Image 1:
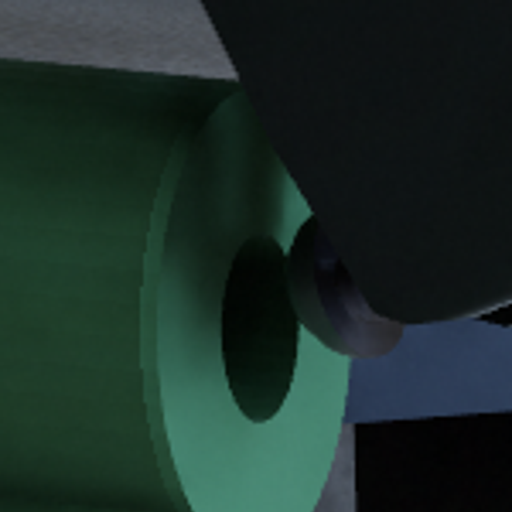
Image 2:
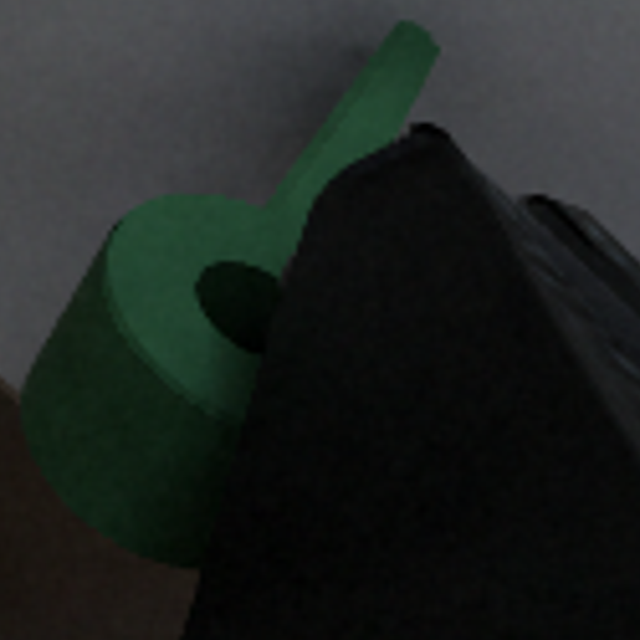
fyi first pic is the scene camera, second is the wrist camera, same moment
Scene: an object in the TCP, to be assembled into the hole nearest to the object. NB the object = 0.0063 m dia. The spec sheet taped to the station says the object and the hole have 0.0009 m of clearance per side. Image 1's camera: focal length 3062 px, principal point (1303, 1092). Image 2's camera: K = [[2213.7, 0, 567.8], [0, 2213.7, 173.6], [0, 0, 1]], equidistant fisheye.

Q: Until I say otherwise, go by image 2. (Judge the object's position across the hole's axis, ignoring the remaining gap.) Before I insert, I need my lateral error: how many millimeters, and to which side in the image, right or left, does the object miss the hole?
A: 2.5 mm, right
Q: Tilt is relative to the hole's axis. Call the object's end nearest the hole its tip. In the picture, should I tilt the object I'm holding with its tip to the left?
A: No
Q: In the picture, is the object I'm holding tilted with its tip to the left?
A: Yes
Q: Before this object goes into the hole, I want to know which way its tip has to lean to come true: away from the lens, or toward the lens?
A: Toward the lens
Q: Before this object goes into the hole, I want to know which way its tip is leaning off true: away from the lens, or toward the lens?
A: Away from the lens
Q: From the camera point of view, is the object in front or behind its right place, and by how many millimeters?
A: In front, 0.9 mm
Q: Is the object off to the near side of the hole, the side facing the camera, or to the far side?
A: near
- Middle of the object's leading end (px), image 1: (317, 288)
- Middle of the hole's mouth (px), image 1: (261, 328)
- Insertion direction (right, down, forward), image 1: [-0.99, -0.11, 0.07]
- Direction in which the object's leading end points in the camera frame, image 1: [-0.94, 0.05, 0.35]
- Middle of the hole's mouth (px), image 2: (253, 308)
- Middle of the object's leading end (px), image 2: (306, 305)
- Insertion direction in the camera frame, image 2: [-0.52, 0.69, 0.50]
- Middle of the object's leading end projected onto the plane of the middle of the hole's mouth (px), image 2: (282, 339)
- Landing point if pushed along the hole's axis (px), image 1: (243, 281)
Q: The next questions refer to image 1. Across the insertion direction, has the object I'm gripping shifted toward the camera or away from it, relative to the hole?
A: It has shifted toward the camera.
